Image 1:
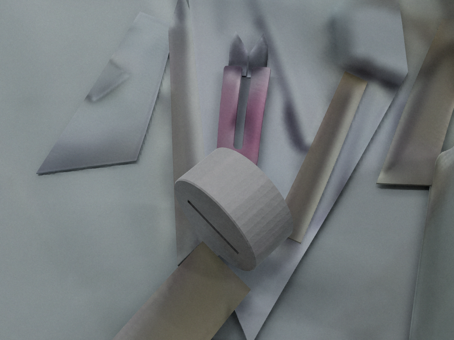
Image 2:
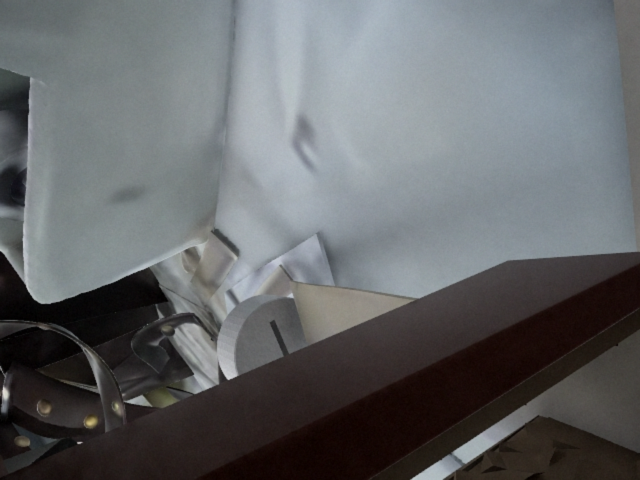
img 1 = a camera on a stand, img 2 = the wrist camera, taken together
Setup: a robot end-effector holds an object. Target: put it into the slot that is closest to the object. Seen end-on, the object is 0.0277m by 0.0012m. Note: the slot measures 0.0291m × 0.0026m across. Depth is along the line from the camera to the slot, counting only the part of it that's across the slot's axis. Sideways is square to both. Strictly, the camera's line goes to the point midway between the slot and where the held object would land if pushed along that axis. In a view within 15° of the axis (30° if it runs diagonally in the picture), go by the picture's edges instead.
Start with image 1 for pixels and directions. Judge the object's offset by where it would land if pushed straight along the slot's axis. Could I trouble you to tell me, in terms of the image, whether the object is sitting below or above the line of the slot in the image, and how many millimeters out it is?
Below, 15 mm
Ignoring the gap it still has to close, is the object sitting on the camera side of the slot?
No
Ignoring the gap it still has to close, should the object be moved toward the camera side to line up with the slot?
Yes
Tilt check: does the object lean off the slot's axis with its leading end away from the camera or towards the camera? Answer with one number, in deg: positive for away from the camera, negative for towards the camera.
14.8
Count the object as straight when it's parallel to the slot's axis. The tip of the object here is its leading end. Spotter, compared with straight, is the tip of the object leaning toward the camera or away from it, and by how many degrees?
Away from the camera, 14.8°
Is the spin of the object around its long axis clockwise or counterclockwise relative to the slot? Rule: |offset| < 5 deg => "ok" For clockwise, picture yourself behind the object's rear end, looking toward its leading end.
clockwise
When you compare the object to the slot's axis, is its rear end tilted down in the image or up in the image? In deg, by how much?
6.2 deg down
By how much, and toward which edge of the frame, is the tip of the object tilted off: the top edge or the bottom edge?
6.2° toward the top edge
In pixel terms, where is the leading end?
(226, 264)
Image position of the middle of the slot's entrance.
(212, 226)
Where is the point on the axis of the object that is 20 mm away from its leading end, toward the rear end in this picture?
(197, 300)
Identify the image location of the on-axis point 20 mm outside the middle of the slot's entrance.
(174, 260)
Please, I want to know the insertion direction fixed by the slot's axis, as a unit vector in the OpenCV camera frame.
[0.71, -0.59, 0.38]
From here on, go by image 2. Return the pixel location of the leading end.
(298, 310)
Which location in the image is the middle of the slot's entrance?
(284, 350)
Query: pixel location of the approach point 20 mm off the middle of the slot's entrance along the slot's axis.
(307, 358)
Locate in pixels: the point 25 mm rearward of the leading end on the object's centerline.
(312, 315)
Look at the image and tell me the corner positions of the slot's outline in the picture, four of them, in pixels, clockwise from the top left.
(269, 322), (274, 319), (299, 378), (294, 381)
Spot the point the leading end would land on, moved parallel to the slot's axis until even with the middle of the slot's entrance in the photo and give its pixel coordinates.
(295, 310)
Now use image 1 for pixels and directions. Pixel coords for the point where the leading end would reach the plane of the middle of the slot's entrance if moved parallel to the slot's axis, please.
(232, 259)
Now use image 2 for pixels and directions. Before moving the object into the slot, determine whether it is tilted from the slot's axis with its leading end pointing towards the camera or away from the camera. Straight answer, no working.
away
